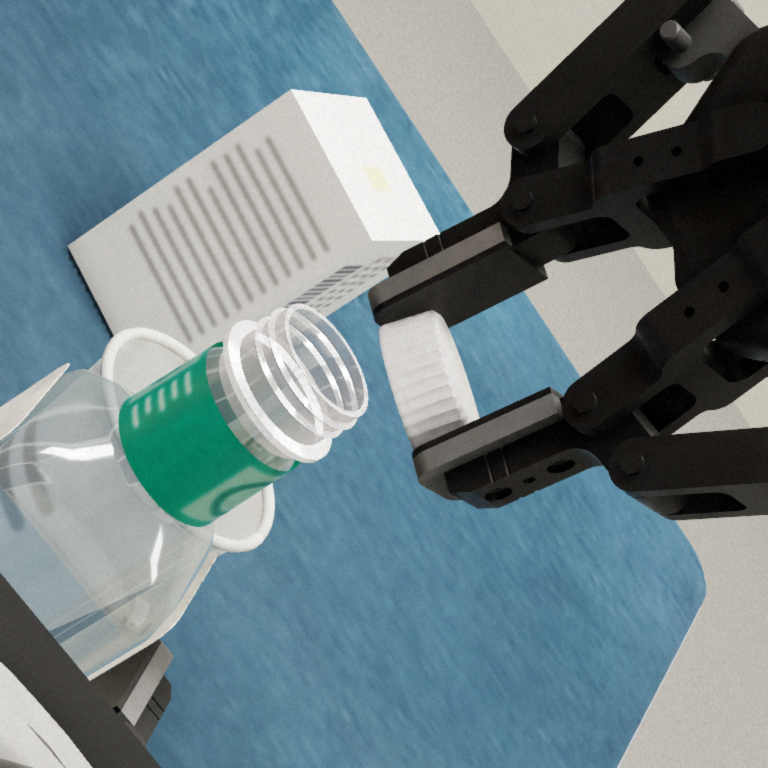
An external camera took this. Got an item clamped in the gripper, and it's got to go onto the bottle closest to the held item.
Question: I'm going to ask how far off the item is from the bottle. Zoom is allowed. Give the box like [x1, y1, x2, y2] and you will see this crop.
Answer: [120, 230, 520, 630]
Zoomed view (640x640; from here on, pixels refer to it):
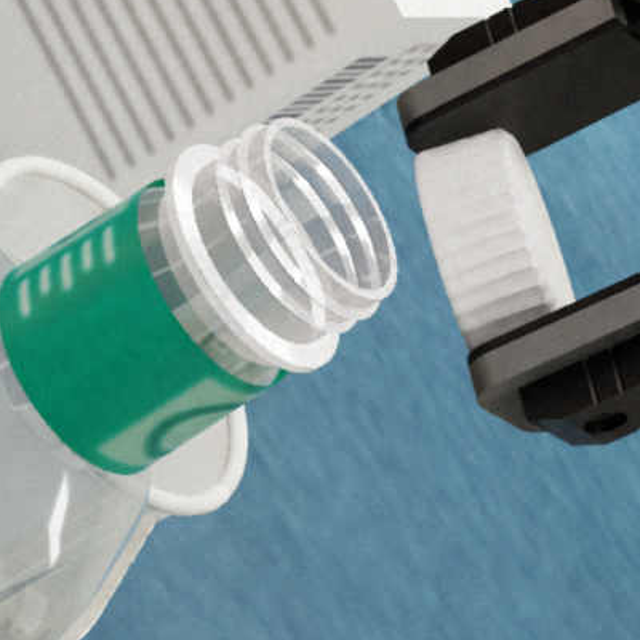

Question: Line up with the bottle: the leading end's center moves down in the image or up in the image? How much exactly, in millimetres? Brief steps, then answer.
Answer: Leading end at [456, 274], bottle at [331, 207]
Gap along the axis ≈ 9.4 mm
Pushed straight on, it lands at [405, 306]
Its miss has a component of 122.5 px down in the image
Scale that way ≈ 6.89 px/mm
Offset = 122.5 / 6.89 = 17.8 mm
=> up, 17.8 mm

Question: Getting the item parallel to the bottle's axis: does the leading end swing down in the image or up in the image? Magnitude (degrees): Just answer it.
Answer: down, 14 degrees

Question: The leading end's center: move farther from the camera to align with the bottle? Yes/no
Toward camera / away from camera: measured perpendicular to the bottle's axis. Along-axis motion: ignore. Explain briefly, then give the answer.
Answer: Leading end at [456, 274], bottle at [331, 207]
Gap along the axis ≈ 9.4 mm
Pushed straight on, it lands at [405, 306]
Its miss has a component of 10.0 px farther from the camera
Scale that way ≈ 2.79 px/mm
Offset = 10.0 / 2.79 = 3.6 mm
=> no

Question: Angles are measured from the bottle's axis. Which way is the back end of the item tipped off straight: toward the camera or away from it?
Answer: The back end is tipped away from the camera.
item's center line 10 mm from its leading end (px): [521, 253]
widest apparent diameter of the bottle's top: 209 px
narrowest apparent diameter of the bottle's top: 84 px
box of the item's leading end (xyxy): [413, 153, 497, 396]
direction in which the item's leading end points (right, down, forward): [-0.94, 0.31, 0.12]
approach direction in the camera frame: [-0.78, 0.49, 0.39]
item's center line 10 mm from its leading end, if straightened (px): [510, 240]
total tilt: 21 degrees
